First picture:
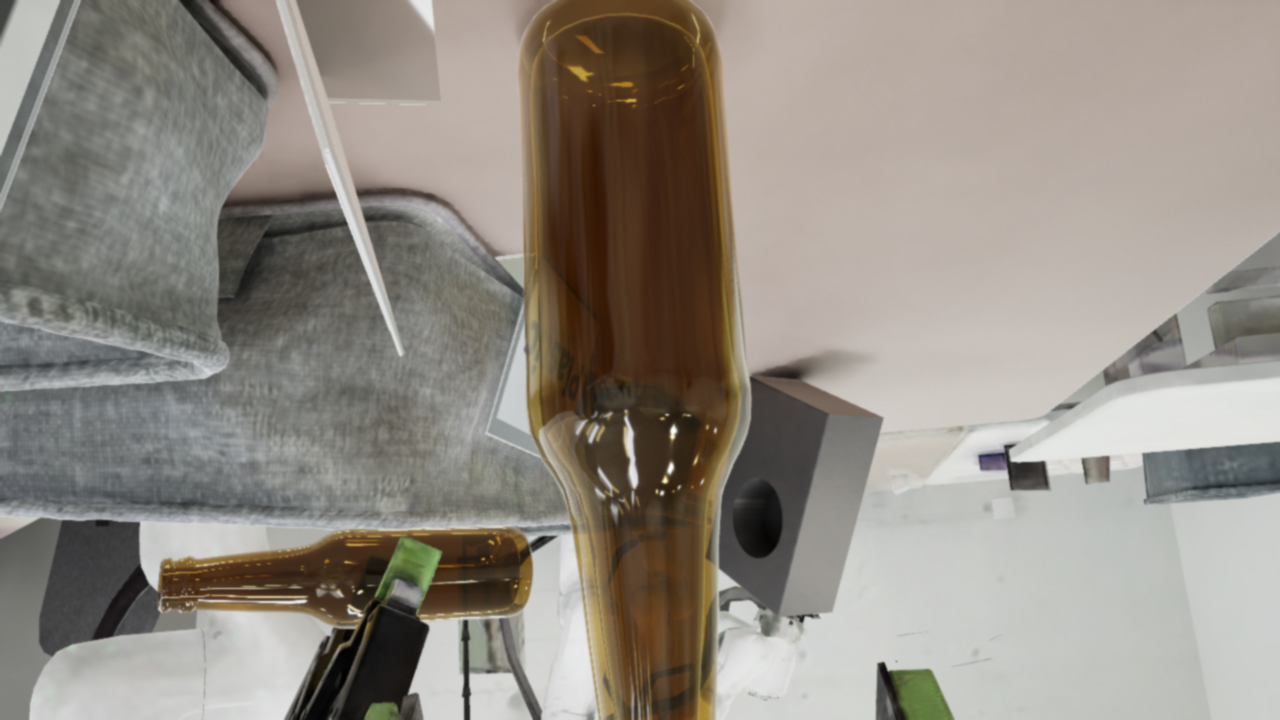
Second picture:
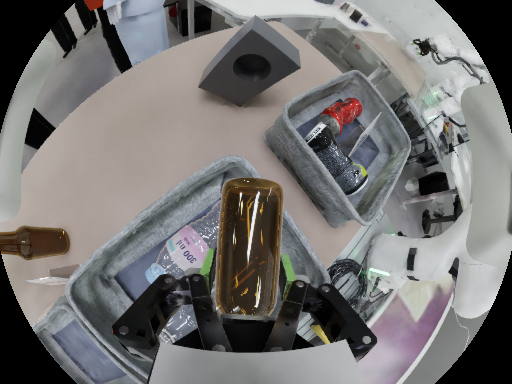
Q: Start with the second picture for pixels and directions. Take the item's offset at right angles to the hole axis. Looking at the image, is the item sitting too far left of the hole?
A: No
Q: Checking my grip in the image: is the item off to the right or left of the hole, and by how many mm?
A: Right, 15.2 mm
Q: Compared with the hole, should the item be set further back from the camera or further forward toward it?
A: Further back
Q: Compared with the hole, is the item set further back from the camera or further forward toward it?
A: Further forward
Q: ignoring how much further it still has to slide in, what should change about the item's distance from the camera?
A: make it farther
